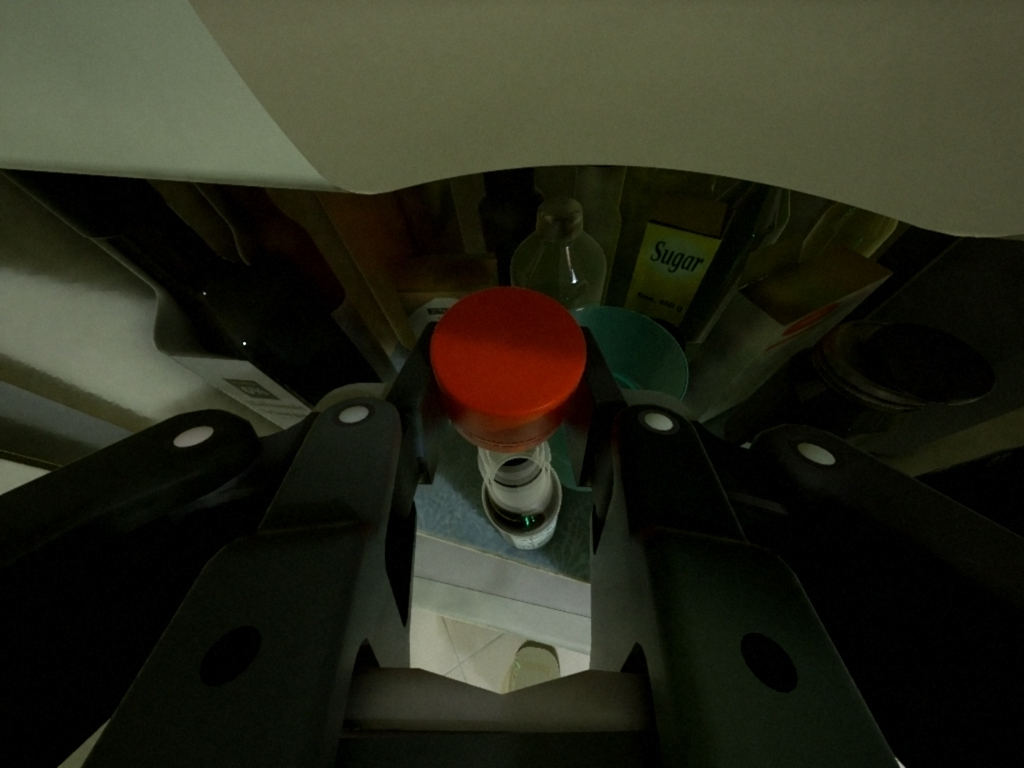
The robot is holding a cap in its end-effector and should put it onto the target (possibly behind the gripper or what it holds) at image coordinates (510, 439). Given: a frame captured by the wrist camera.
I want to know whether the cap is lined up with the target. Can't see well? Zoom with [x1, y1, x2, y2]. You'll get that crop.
[400, 280, 680, 560]
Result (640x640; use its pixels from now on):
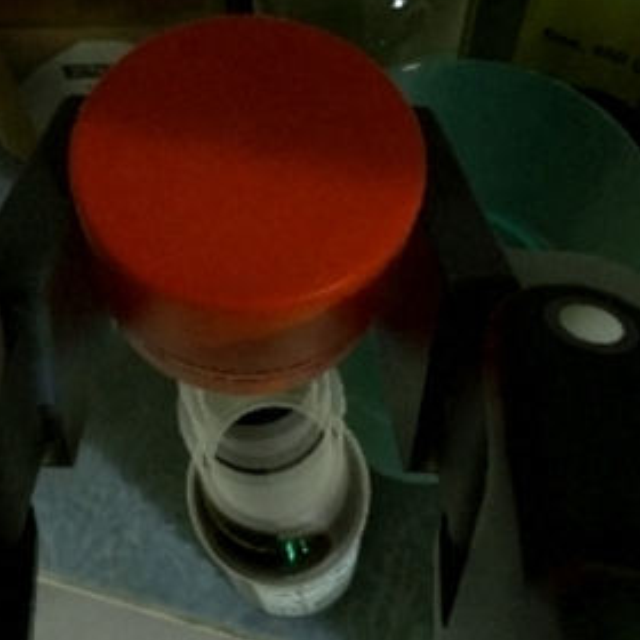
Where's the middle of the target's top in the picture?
(253, 365)
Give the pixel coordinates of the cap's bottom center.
(244, 259)
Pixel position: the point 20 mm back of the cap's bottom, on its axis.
(248, 159)
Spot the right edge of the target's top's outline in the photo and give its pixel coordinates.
(328, 350)
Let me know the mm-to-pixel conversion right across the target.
5.9
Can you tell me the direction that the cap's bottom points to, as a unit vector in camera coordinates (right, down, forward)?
[-0.03, 0.47, 0.88]
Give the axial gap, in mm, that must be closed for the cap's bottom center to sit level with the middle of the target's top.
46.4 mm
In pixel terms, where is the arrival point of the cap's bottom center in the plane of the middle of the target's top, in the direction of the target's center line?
(269, 403)
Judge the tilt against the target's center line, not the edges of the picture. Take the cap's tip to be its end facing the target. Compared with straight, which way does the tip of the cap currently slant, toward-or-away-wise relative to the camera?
Away from the camera
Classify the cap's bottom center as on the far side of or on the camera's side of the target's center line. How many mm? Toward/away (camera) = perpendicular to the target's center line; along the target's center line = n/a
Camera's side, 7.2 mm
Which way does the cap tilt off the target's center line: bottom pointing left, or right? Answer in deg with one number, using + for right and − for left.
-5
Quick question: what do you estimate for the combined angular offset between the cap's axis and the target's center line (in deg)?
8°
